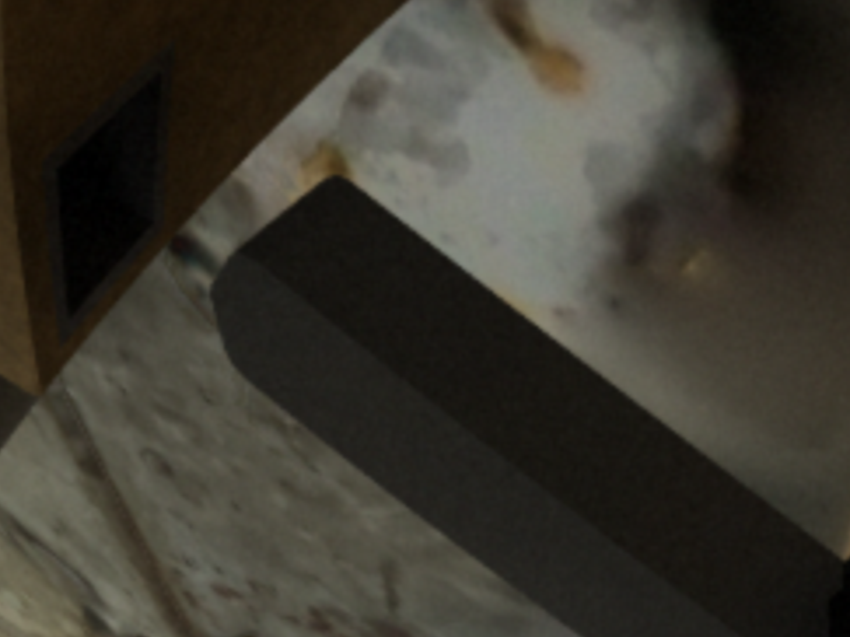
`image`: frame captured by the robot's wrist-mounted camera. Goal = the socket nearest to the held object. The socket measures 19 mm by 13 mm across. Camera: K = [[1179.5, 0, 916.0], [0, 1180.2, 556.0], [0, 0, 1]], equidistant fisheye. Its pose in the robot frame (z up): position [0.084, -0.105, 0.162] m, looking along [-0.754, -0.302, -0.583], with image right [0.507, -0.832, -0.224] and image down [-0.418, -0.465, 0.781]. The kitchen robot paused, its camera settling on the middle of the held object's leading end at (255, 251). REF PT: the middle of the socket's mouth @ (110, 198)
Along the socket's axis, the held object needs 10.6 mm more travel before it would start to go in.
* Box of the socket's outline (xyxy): [56, 69, 161, 320]
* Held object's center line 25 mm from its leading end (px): (461, 414)
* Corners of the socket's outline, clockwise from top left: (56, 169), (161, 69), (154, 222), (68, 320)
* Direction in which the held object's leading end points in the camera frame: [-0.78, -0.59, -0.20]
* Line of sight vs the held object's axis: 66.8 deg
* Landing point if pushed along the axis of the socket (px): (165, 200)
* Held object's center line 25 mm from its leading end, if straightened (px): (486, 381)
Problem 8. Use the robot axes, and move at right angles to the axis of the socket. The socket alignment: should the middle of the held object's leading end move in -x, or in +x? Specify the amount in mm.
8.1 mm +x
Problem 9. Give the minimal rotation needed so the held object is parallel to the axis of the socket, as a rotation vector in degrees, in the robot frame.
[10, 0, 0]
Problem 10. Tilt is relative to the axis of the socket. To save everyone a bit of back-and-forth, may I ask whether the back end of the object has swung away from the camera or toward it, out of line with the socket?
Toward
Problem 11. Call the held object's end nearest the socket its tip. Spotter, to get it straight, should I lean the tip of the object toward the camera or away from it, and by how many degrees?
Toward the camera, 5.6°
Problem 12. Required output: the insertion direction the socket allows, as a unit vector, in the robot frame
[0.00, 1.00, 0.00]
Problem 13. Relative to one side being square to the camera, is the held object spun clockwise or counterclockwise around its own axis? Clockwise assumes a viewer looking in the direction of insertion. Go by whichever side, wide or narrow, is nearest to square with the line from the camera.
Clockwise
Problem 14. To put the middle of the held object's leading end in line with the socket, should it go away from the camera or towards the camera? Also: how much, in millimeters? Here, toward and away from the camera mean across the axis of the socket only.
11.3 mm towards
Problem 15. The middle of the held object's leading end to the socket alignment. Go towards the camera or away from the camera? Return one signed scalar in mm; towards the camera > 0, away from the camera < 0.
11.3
